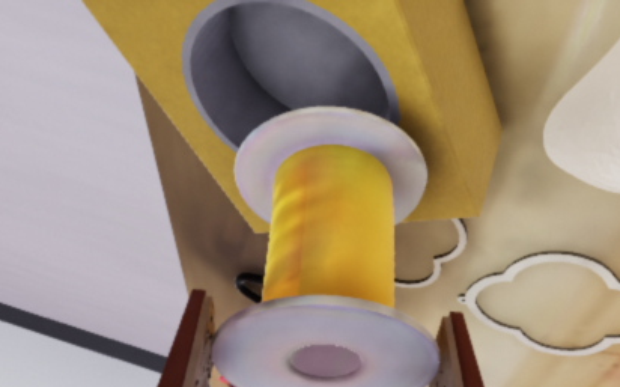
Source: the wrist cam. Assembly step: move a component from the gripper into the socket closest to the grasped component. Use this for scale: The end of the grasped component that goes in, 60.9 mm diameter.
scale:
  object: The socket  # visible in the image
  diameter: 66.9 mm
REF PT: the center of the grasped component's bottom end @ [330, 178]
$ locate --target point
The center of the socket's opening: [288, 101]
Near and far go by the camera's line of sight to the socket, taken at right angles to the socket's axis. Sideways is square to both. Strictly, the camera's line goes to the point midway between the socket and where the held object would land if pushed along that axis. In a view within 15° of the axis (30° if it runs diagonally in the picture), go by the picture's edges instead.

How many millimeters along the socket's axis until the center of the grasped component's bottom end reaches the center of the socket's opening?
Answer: 15.0 mm
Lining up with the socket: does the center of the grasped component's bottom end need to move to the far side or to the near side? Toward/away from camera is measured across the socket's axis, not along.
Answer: Near side
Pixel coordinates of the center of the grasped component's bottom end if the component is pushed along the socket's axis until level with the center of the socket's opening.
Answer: [345, 146]
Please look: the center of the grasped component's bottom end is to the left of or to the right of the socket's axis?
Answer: Right
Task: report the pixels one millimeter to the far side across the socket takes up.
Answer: 2.3
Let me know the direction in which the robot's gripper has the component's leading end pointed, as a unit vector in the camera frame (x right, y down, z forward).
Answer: [0.03, -0.85, 0.52]
